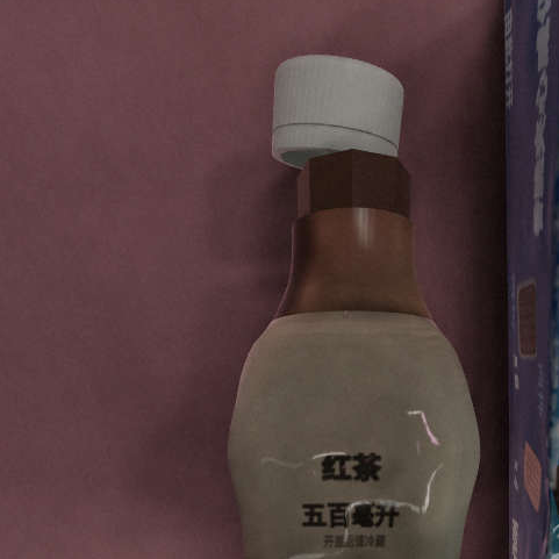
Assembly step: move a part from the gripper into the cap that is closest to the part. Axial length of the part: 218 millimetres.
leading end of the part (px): [353, 176]
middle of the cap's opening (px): [334, 164]
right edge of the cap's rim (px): [387, 171]
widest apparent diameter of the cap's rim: 109 px
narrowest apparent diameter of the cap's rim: 22 px
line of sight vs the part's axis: 69.1°
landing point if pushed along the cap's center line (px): [356, 151]

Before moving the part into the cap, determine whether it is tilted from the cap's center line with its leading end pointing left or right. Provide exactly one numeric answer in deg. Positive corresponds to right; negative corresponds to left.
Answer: -5.5

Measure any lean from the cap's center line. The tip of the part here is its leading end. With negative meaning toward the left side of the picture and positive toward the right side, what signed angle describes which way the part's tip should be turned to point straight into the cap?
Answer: +5.5°

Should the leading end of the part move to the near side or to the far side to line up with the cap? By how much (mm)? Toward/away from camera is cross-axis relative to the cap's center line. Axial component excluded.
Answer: far side, 17.0 mm

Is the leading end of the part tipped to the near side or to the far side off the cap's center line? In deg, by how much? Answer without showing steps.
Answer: far side, 12.5°

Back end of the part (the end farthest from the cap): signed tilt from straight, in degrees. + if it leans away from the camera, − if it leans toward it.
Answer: -12.5°
